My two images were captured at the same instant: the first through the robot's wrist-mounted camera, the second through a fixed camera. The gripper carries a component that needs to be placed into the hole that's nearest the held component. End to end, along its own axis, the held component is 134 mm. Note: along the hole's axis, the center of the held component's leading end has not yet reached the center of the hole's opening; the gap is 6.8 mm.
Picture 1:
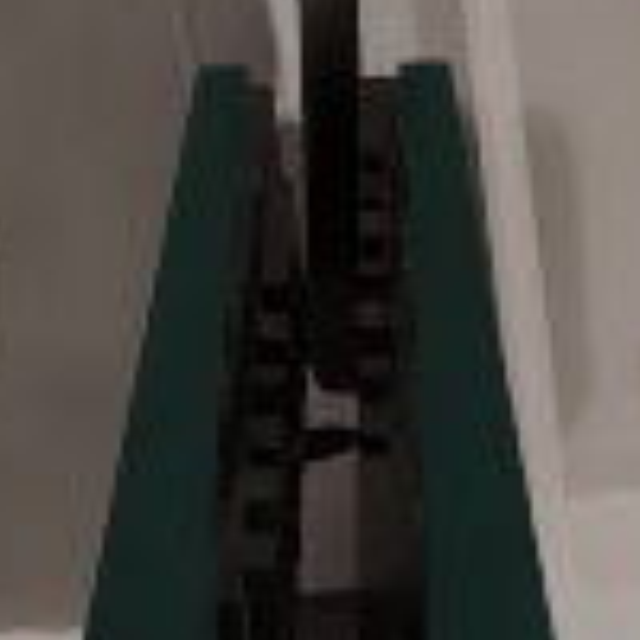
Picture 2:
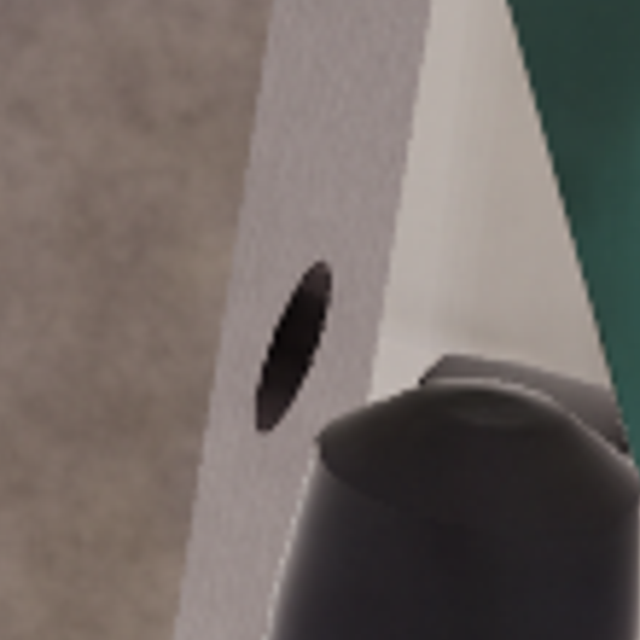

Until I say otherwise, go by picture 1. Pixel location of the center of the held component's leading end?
(342, 392)
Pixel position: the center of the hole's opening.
(310, 444)
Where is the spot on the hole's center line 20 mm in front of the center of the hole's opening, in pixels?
(277, 264)
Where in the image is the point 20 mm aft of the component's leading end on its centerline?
(335, 199)
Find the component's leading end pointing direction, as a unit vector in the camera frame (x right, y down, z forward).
[0.04, 0.92, 0.38]
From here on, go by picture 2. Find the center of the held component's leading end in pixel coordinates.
(435, 369)
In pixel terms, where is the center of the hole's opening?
(293, 347)
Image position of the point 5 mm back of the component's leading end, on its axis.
(552, 403)
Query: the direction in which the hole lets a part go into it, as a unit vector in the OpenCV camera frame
[-0.95, -0.21, 0.24]
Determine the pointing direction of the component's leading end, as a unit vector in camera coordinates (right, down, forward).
[-0.90, -0.25, 0.35]
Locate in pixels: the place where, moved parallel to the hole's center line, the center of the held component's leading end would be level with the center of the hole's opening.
(271, 331)
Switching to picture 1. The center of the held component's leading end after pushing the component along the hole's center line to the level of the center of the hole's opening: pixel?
(352, 451)
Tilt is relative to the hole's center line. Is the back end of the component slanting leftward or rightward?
It slants rightward.
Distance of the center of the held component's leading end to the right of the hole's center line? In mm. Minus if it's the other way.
+4
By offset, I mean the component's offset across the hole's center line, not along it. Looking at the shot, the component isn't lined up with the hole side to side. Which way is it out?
Right
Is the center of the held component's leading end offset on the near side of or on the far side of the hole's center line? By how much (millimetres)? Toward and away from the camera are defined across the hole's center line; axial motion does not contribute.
3 mm to the near side
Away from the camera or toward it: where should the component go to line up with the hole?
Away from it
